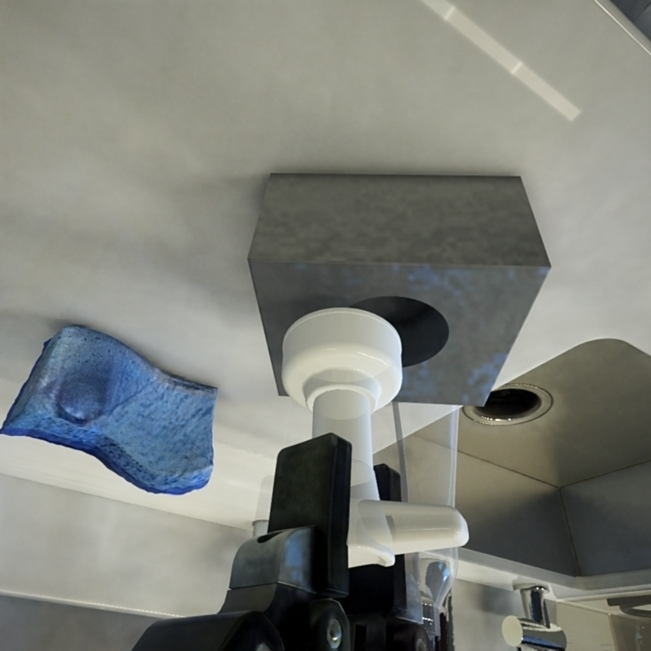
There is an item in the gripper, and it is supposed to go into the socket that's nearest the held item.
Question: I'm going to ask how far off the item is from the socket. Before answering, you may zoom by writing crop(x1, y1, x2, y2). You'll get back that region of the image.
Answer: crop(180, 200, 520, 540)
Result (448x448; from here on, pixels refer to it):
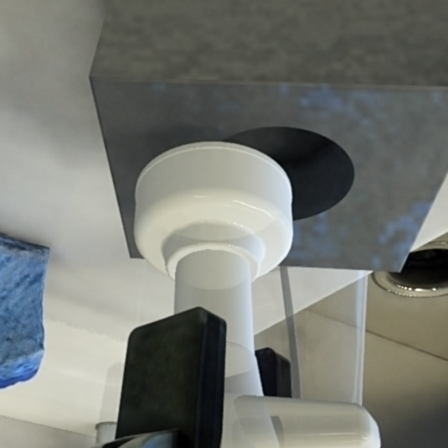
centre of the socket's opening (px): (275, 178)
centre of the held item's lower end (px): (213, 195)
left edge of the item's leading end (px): (136, 195)
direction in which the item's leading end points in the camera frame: [0.03, -0.74, 0.67]
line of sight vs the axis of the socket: 52°
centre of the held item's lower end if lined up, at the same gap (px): (275, 199)
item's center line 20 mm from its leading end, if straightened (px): (208, 260)
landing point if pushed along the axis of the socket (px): (214, 175)

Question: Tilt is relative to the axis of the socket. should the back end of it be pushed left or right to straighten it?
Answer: left

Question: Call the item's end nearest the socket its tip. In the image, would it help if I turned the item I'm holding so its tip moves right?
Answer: Yes

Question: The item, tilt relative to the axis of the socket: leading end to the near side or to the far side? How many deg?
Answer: 3° to the far side

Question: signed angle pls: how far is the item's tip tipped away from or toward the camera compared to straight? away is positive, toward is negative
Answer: +3°
